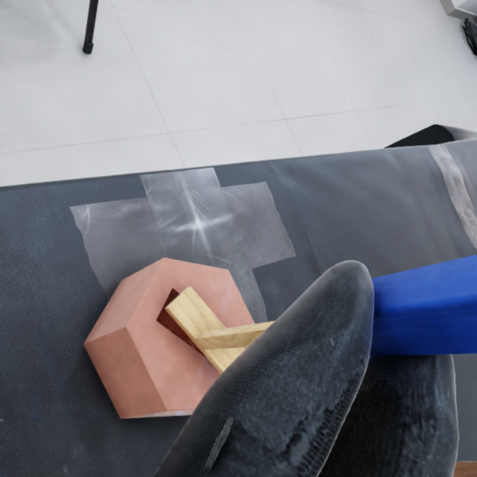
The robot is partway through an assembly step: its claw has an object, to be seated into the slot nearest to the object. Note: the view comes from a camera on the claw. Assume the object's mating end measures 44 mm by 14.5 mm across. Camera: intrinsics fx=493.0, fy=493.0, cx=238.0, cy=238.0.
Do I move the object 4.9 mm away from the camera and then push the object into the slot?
No. Swing the object's tail end 3 degrees up in the image and 18 degrees away from the camera, pivoting on its leading end. Twist it 15 degrees counterclockwise, as seen from its tail end. Then make that move, and push it straight in.

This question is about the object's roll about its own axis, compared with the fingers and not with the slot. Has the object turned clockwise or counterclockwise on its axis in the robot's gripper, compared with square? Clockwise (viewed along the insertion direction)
clockwise
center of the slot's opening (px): (201, 332)
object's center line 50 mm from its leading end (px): (256, 326)
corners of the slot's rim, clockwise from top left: (172, 287), (242, 343), (230, 376), (156, 320)
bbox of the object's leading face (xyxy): [164, 287, 246, 380]
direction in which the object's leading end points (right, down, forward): [-0.43, 0.22, 0.88]
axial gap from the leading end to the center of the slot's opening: 8.9 mm
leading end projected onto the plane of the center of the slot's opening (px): (195, 337)
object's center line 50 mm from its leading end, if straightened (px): (284, 309)
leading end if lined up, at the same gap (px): (213, 328)
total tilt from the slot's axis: 18 degrees
